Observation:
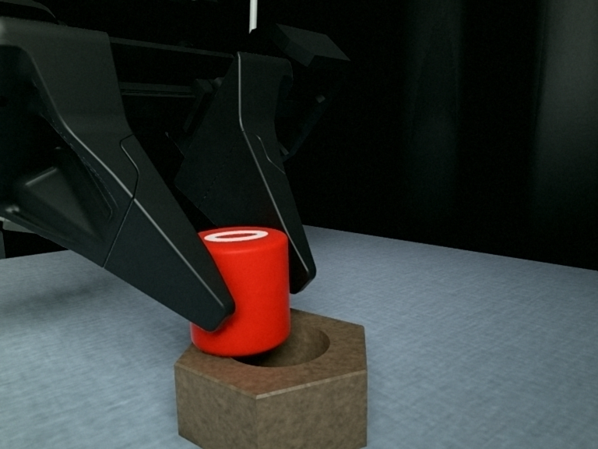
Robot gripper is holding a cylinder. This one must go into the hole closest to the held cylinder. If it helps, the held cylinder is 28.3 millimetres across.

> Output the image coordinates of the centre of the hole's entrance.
[277, 342]
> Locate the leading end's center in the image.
[241, 334]
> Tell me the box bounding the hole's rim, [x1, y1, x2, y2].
[224, 322, 329, 367]
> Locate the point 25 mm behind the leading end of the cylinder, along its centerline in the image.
[237, 250]
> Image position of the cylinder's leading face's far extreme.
[242, 315]
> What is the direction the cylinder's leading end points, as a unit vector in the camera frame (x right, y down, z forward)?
[0.02, 0.98, 0.20]
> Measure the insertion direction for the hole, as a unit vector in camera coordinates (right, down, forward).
[0.02, 0.99, 0.16]
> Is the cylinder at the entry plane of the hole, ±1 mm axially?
yes
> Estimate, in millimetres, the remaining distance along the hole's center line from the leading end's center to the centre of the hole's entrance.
0.9 mm
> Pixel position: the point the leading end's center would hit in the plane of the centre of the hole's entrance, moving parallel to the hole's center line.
[241, 337]
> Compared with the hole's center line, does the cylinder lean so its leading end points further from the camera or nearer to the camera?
further
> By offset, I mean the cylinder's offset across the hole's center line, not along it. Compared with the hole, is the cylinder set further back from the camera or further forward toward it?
Further back
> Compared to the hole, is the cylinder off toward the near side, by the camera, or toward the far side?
Toward the far side, 4.7 mm.
